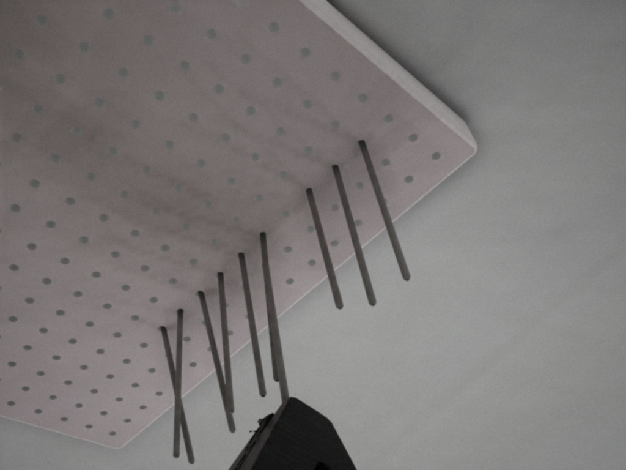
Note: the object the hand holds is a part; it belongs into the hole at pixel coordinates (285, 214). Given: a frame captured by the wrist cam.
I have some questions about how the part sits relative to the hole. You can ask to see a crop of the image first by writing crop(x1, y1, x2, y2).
crop(120, 150, 340, 370)
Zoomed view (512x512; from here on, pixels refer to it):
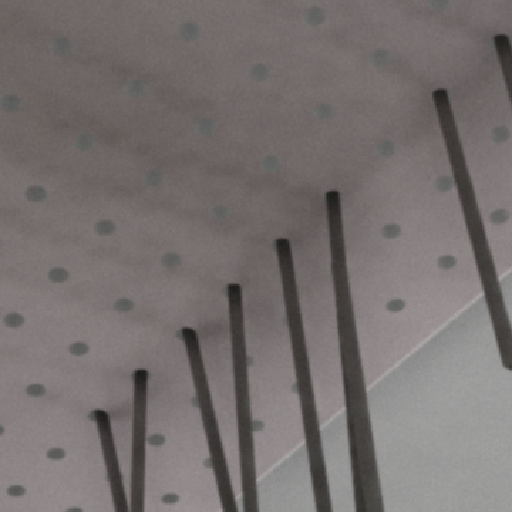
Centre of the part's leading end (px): (337, 260)
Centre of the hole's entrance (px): (385, 148)
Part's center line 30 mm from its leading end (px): (369, 471)
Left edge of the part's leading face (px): (330, 262)
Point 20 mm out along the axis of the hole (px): (408, 270)
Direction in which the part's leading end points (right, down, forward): [-0.15, -0.65, 0.75]

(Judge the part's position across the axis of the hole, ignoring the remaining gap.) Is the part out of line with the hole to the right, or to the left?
left

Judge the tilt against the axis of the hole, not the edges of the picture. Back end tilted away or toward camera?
toward

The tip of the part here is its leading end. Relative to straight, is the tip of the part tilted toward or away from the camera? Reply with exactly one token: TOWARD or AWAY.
AWAY

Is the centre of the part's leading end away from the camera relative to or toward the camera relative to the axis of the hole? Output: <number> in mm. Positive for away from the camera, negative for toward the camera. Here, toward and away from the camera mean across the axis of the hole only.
-1.8

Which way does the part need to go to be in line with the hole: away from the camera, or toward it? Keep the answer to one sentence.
It needs to go away from the camera.
